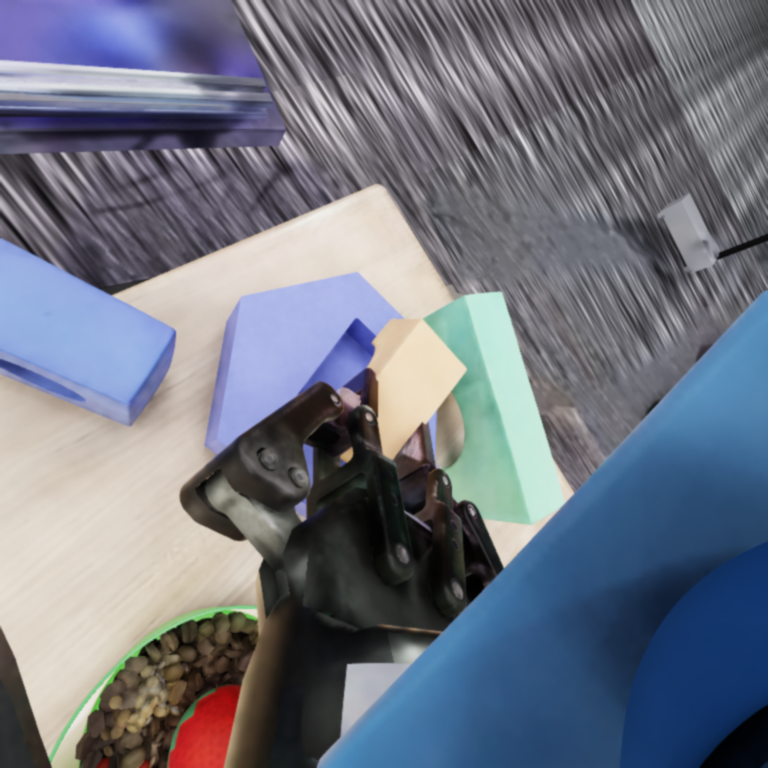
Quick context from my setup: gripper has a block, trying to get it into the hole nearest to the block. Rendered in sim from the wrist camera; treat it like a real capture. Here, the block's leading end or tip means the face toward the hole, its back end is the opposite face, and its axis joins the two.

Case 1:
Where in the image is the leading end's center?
(372, 390)
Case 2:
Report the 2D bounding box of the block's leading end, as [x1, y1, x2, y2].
[304, 317, 432, 461]
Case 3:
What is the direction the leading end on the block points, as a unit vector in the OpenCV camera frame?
[-0.40, -0.14, 0.91]
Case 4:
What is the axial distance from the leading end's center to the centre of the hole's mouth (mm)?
14 mm
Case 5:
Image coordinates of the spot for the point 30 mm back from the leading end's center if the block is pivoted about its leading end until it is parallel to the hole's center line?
(400, 379)
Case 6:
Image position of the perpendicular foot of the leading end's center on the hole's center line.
(358, 383)
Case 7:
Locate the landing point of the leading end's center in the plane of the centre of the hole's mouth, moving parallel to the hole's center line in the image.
(360, 394)
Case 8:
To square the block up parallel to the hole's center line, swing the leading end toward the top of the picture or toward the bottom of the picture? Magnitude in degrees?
Down, 15.8°
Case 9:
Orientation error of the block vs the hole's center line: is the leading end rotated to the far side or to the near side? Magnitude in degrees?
Far side, 14.1°
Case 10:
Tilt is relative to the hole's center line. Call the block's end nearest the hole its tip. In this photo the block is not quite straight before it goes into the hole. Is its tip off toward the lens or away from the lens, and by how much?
Away from the lens, 14.1°
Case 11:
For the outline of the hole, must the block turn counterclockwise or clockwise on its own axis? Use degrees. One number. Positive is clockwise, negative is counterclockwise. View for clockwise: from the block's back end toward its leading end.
2.2
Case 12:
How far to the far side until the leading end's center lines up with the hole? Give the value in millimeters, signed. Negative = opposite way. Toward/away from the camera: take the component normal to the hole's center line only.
-7
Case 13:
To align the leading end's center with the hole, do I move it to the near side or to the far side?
Near side
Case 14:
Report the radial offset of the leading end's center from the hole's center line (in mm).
9 mm
